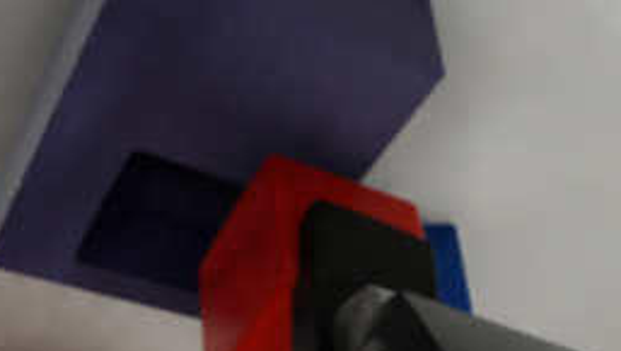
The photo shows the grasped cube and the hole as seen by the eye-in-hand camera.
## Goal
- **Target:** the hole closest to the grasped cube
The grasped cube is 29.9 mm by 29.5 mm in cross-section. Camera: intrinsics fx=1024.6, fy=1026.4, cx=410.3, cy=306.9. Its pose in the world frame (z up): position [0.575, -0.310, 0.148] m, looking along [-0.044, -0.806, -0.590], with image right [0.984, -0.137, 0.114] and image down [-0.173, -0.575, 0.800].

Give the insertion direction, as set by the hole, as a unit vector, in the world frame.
[0.00, 0.00, -1.00]
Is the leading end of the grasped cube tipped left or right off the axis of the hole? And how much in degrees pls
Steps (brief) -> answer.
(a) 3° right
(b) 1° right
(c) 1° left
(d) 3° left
Leading end at [305, 235]
10 mm back along its center line: [311, 275]
If it were straight, that would be at [309, 279]
The difference has a component of 2.7 px right
At about 5.85 px/mm, that's 2.7 / 5.85 = 0.5 mm
Its back end leans asin(0.5 / 10) = 3° that way, so its leading end points left
Final answer: d
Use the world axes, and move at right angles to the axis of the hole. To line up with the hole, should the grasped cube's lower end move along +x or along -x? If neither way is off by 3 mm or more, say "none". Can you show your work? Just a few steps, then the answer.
Move right ≈ -21.4 mm, along [0.97, -0.25, 0.00]
Move to the far side ≈ 3.8 mm, along [-0.25, -0.97, 0.00]
x: -21.4 × 0.97 + 3.8 × -0.25 = -21.7 mm
Final answer: -x
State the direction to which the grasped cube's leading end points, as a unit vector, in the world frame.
[-0.07, -0.08, -0.99]
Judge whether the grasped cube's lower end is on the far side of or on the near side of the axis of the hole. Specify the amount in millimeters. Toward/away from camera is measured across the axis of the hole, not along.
3.8 mm to the near side
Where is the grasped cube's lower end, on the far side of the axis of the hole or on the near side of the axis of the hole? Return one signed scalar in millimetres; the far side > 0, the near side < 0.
-3.8
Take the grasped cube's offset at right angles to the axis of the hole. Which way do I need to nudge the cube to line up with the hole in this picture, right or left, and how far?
Left, 21.4 mm
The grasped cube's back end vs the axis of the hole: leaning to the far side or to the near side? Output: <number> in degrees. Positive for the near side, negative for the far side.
6
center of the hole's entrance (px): [184, 232]
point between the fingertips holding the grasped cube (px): [314, 297]
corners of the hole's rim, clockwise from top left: [132, 148], [302, 203], [227, 302], [70, 260]
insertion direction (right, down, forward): [-0.11, -0.80, 0.59]
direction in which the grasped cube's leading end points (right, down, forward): [-0.17, -0.74, 0.66]
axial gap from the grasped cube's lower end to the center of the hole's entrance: 4.3 mm
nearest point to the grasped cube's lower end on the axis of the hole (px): [184, 250]
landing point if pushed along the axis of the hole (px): [304, 217]
